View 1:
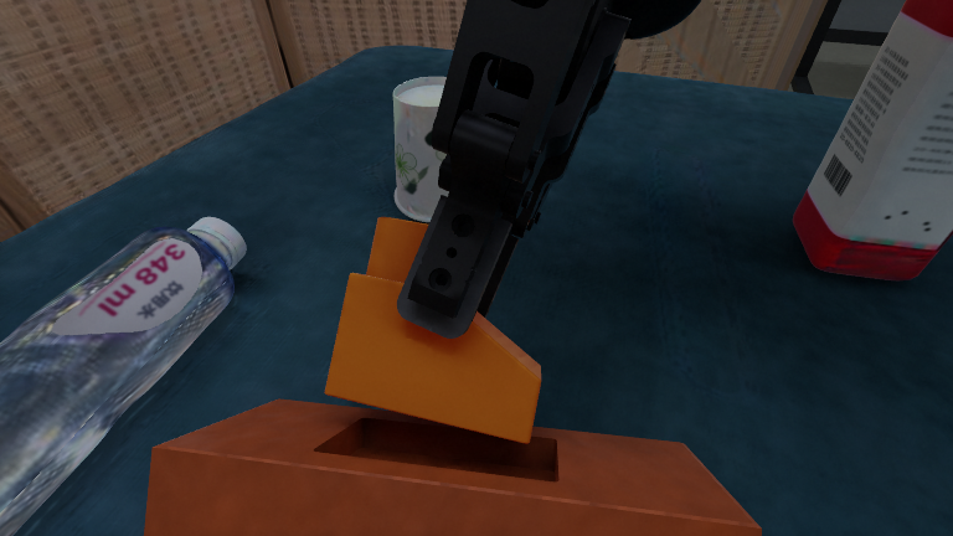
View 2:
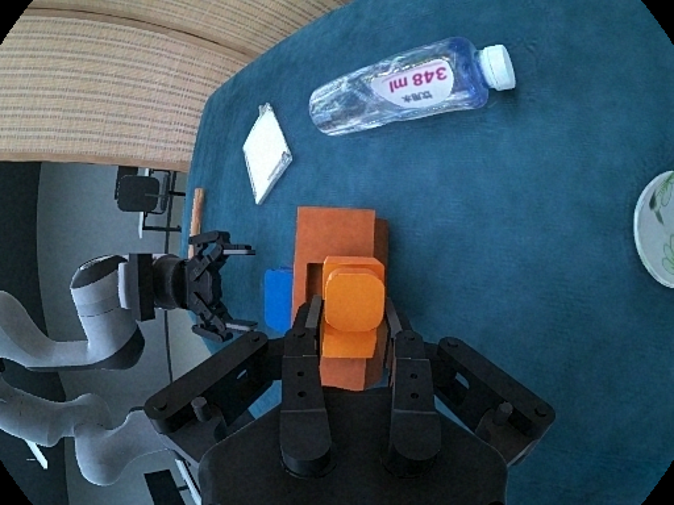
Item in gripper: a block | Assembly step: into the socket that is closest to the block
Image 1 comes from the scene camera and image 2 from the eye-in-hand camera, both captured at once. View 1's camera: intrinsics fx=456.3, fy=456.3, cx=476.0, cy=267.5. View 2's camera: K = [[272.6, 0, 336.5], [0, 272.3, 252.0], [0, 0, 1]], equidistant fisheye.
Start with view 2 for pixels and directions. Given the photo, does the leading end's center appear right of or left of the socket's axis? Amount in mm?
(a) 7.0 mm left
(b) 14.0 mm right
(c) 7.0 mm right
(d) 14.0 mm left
b
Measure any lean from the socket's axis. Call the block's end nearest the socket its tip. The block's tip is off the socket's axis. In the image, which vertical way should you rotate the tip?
Down
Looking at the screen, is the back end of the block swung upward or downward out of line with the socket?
downward
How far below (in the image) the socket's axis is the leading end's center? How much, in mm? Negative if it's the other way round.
-6.2
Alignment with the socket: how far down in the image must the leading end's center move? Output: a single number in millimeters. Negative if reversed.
+6.2
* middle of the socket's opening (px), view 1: (444, 444)
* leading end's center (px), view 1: (434, 406)
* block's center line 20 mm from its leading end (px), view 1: (446, 346)
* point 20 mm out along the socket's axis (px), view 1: (448, 376)
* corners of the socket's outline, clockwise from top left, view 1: (310, 451), (362, 417), (556, 439), (559, 482)
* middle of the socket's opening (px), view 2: (329, 310)
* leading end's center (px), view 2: (349, 303)
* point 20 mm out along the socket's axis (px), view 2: (327, 315)
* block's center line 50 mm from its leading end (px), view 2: (352, 330)
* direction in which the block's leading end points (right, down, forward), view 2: [0.01, -0.08, 1.00]
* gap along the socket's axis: 7.2 mm
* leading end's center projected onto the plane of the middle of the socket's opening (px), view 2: (348, 302)
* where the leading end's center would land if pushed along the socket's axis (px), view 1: (433, 428)
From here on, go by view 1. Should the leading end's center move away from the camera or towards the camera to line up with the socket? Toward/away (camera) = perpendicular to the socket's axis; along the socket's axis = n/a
towards
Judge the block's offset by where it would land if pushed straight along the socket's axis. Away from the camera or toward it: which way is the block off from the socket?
away
